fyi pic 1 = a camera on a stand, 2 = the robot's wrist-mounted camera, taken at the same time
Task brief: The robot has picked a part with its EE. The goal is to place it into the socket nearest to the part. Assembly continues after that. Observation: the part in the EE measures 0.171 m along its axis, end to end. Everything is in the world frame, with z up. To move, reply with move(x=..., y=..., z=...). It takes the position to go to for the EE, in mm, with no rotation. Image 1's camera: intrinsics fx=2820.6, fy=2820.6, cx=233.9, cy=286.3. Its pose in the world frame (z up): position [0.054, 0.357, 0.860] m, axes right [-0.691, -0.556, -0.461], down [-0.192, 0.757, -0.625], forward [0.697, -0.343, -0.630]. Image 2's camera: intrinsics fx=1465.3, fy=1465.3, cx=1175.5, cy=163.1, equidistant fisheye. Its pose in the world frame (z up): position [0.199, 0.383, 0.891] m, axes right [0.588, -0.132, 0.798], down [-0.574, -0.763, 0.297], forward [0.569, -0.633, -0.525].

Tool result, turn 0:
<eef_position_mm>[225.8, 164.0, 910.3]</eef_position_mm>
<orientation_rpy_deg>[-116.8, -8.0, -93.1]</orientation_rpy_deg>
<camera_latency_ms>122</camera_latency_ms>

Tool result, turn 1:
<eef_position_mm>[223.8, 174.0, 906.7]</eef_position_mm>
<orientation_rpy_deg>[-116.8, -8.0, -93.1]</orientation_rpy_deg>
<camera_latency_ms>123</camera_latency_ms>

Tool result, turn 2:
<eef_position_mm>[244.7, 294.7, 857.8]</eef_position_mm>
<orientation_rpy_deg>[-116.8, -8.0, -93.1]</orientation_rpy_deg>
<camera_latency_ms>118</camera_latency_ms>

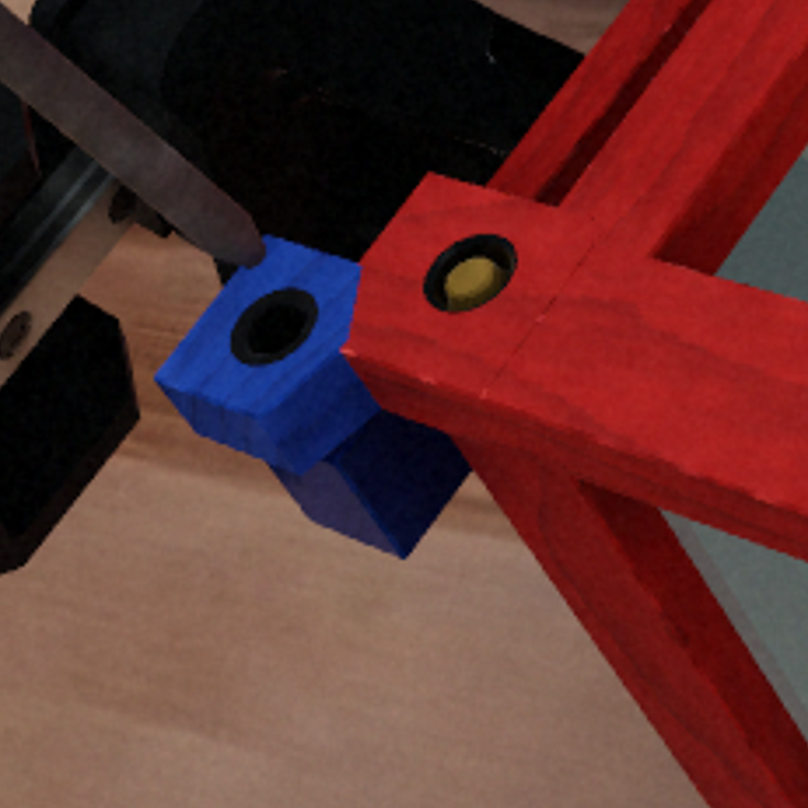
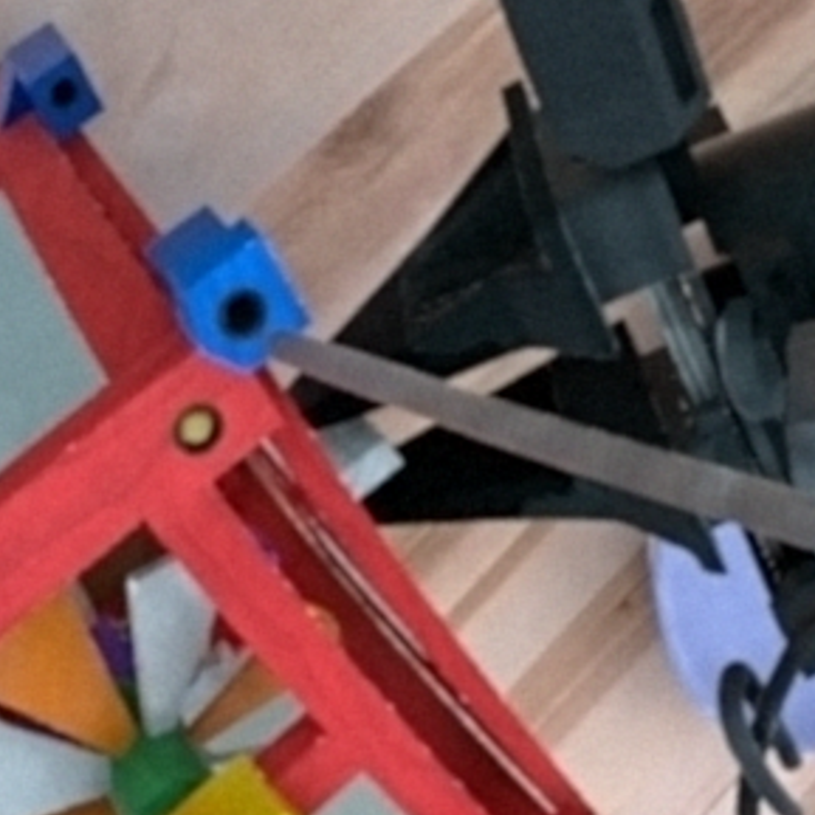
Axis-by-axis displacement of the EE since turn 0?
[18.9, 130.7, -52.5]

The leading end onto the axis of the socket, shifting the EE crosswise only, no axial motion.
move(x=243.8, y=297.7, z=857.8)
